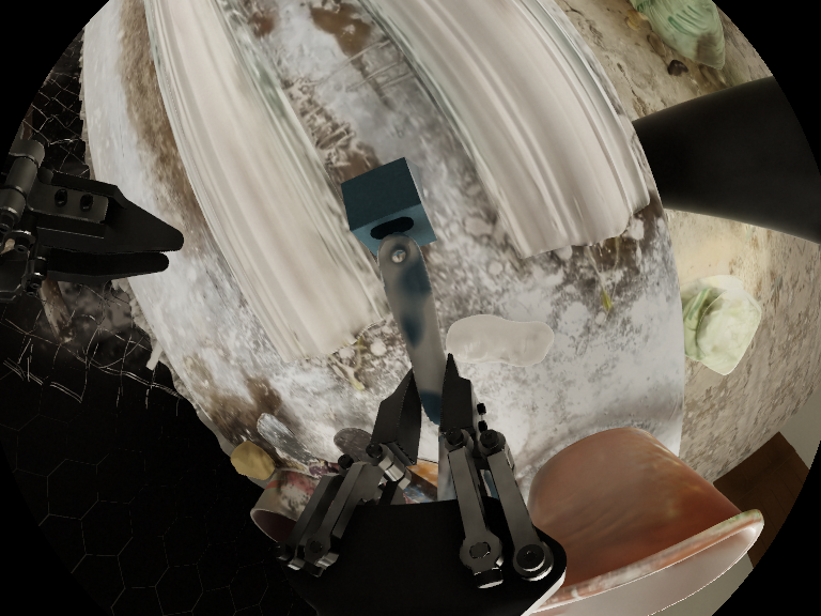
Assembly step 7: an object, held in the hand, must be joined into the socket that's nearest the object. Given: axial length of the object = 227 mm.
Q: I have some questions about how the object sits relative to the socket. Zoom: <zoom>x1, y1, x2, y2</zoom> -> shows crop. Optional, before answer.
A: <zoom>290, 140, 560, 410</zoom>
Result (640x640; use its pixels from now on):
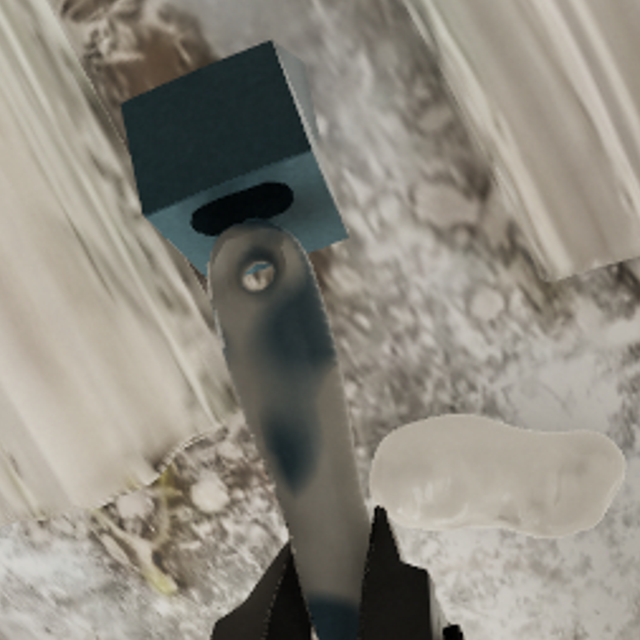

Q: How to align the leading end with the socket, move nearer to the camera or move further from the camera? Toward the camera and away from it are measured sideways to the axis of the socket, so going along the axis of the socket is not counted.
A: nearer

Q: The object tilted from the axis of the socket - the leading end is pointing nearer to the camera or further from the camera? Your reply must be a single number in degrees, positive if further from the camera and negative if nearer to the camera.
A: -4.2

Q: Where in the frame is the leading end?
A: (244, 225)

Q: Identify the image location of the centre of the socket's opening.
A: (242, 209)

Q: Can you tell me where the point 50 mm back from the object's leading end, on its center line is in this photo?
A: (302, 421)

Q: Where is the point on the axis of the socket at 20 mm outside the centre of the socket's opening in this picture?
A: (262, 281)

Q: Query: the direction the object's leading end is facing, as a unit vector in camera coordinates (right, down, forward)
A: [-0.28, -0.94, 0.18]

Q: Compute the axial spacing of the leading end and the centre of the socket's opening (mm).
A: 3.0 mm

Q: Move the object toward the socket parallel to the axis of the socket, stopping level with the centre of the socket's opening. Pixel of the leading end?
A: (241, 214)
